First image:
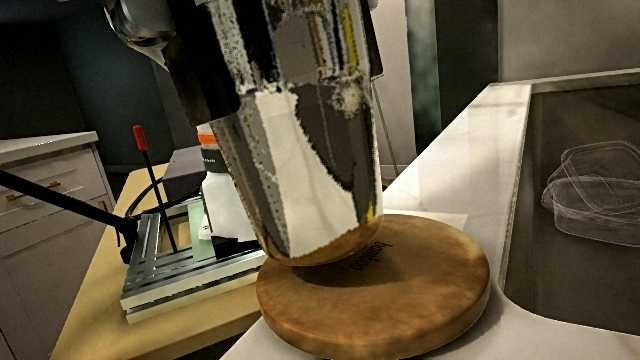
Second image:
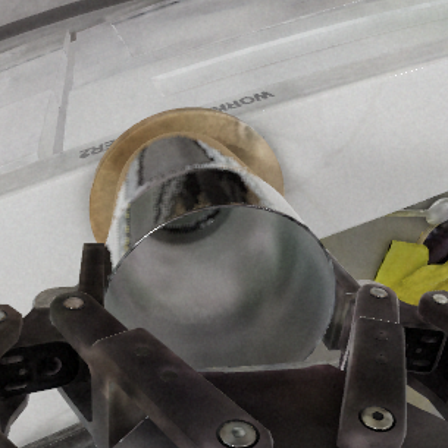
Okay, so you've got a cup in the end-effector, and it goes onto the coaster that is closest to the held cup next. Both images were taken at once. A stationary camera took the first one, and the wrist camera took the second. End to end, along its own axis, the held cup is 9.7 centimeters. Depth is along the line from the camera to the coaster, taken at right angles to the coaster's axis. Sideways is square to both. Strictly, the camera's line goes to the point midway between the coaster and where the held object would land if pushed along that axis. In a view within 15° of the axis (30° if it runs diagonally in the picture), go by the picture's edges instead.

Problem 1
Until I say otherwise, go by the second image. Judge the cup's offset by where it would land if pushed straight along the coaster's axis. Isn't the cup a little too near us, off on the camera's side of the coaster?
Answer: Yes
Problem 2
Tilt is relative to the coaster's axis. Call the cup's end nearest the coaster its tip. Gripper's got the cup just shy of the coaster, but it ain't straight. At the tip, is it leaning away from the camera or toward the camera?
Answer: Away
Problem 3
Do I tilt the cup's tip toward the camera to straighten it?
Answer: Yes.
